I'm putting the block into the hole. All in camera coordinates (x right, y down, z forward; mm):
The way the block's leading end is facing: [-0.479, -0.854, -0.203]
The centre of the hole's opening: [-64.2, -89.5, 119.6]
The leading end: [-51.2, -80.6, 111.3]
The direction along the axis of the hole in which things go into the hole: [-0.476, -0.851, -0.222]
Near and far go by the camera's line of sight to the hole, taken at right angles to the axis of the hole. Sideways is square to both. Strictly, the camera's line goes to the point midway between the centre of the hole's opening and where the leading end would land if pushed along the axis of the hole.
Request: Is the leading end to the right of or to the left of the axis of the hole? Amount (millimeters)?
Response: 6 mm right

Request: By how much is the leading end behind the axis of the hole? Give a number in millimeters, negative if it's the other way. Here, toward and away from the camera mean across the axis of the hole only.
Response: -12

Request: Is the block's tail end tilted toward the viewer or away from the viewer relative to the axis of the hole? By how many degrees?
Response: 1° toward
